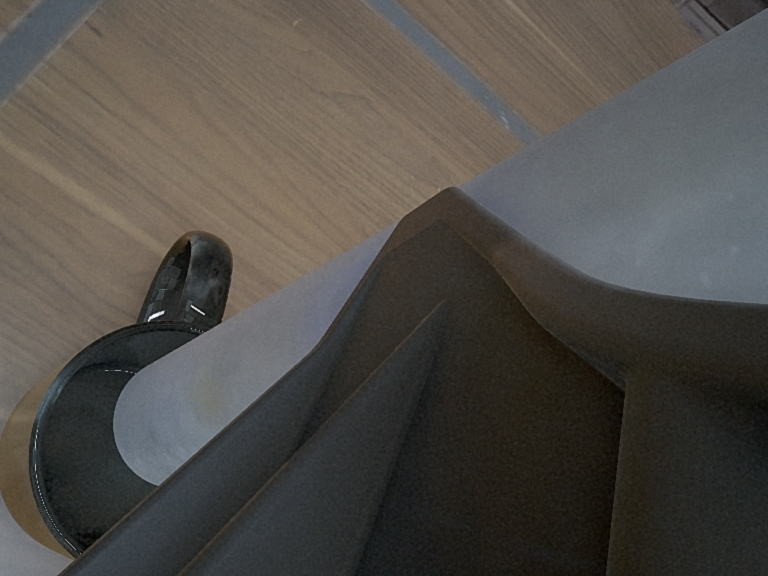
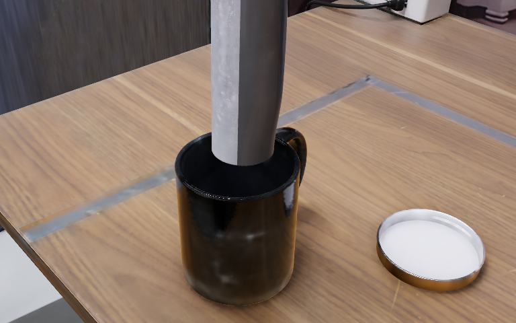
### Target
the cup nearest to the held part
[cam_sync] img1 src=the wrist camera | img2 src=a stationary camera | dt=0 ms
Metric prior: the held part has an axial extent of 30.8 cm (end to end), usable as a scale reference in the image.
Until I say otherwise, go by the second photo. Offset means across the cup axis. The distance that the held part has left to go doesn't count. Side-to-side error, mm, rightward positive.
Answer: 3.7 mm
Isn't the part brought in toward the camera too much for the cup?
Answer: No
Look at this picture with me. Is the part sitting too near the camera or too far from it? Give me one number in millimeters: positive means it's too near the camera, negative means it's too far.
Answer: -7.4 mm
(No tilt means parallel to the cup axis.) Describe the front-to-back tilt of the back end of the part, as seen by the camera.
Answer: Leaning away from the camera
